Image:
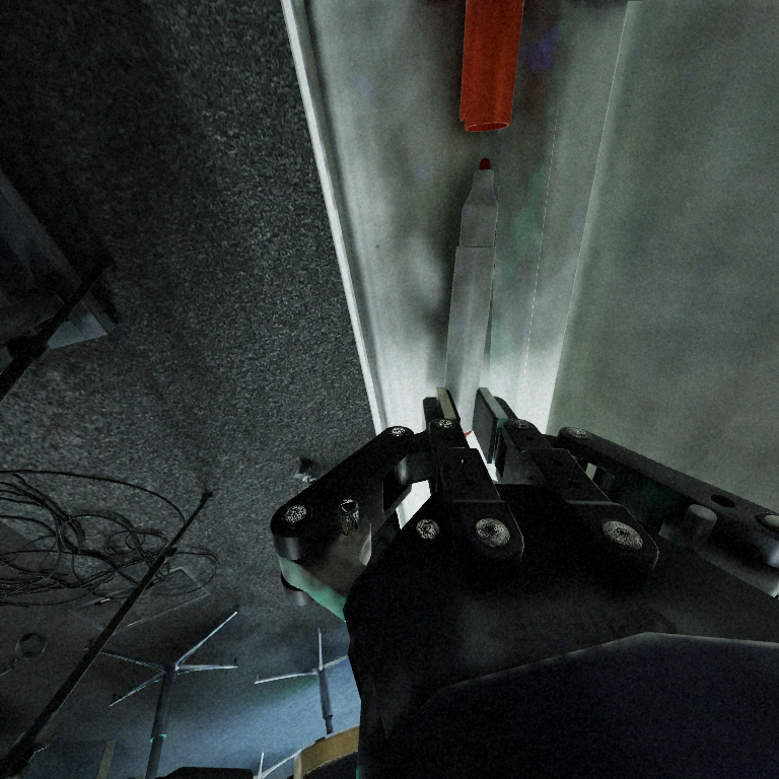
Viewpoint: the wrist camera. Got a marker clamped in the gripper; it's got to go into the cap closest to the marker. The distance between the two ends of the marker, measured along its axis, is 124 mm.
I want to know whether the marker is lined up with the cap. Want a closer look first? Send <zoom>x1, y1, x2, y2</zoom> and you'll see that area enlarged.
<zoom>400, 90, 560, 250</zoom>
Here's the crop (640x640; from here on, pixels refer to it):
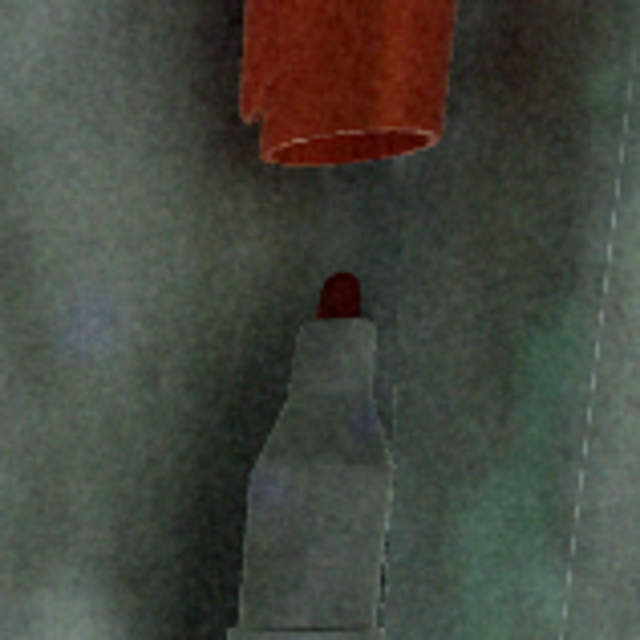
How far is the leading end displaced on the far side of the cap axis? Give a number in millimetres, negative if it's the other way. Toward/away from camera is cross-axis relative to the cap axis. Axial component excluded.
-2.0
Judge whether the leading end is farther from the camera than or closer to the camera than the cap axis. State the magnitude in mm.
closer, 2.0 mm
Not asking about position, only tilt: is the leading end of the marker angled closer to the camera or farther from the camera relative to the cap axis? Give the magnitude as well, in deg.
farther, 6°
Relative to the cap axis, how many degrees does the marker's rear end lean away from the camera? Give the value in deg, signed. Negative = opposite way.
-6
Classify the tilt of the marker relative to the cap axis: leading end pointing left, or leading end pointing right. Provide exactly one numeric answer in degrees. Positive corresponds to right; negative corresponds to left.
1
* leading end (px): (342, 273)
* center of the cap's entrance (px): (349, 148)
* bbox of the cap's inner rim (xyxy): [271, 130, 430, 164]
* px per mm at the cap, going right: 11.5
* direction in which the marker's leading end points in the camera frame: [-0.01, -0.90, -0.44]
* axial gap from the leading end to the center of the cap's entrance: 9.3 mm
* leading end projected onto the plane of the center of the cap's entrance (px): (354, 143)
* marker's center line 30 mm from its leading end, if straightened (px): (308, 626)
